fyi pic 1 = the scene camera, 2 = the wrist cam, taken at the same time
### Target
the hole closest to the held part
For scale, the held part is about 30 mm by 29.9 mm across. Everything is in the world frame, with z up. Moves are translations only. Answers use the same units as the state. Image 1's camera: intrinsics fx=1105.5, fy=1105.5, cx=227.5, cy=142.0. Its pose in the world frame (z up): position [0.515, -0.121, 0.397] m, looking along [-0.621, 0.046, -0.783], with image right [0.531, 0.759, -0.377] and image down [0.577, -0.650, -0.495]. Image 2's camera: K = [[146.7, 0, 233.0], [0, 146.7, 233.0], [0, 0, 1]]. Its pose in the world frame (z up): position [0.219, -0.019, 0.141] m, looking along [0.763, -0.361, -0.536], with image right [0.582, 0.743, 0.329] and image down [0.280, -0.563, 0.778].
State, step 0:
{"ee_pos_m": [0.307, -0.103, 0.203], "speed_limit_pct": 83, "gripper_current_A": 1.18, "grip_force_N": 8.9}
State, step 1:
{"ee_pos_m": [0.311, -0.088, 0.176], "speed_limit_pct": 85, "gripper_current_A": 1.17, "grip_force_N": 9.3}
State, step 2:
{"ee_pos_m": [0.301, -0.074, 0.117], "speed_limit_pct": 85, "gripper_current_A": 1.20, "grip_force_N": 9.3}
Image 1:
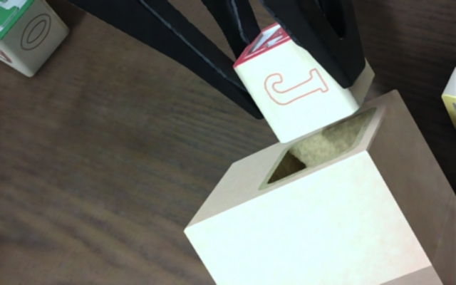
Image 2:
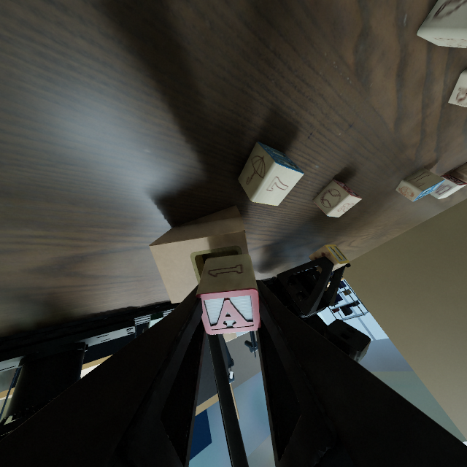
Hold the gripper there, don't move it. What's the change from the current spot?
[0.000, 0.000, 0.000]

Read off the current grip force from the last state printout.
9.3 N
